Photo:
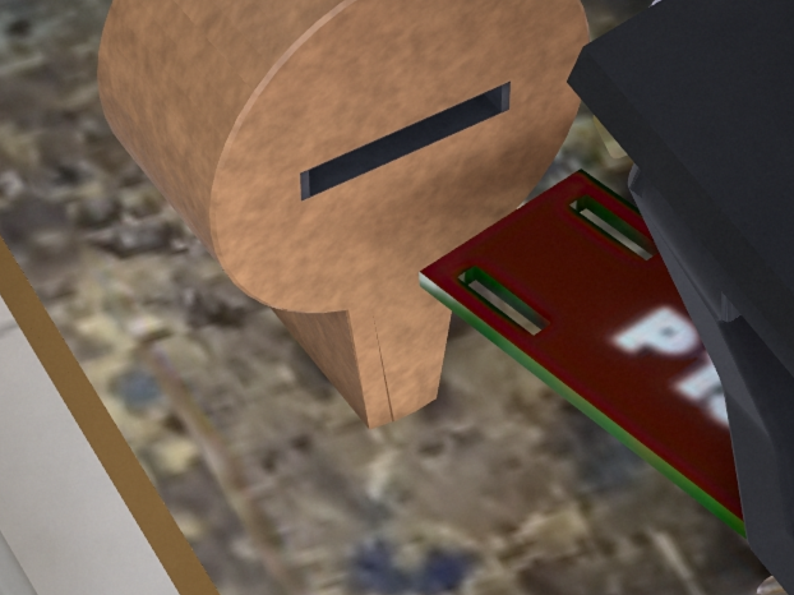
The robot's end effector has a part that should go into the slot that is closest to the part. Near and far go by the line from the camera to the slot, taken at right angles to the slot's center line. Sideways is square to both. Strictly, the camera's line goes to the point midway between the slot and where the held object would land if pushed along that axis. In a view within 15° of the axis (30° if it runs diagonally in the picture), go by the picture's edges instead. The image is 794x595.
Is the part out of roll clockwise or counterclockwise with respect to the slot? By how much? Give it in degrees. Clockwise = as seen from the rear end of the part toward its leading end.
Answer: 0 deg
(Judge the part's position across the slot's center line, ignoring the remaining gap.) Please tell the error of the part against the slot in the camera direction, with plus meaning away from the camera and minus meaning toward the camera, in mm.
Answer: -2.0 mm
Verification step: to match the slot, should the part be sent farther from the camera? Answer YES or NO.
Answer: YES
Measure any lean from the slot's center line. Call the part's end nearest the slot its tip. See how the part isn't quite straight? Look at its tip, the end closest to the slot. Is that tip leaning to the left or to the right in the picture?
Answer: Left
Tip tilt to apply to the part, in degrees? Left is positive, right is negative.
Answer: -9°
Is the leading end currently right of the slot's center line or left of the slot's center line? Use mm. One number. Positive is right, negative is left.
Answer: 1.6
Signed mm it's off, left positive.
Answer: -1.6 mm
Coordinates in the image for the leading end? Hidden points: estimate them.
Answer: (501, 226)
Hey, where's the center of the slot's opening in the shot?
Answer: (406, 140)
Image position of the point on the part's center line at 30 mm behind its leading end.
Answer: (665, 347)
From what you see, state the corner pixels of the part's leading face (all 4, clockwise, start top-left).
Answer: (419, 271), (580, 168), (580, 182), (419, 285)
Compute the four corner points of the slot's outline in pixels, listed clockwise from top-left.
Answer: (308, 170), (502, 85), (501, 112), (309, 196)
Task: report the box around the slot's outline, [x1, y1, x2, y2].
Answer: [308, 85, 502, 196]
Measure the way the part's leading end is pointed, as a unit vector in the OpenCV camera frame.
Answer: [-0.62, -0.52, 0.59]
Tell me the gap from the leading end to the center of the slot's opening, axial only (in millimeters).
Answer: 22.4 mm
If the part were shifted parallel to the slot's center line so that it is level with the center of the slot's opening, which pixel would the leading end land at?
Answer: (409, 126)
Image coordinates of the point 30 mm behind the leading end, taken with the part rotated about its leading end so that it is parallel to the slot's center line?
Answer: (635, 372)
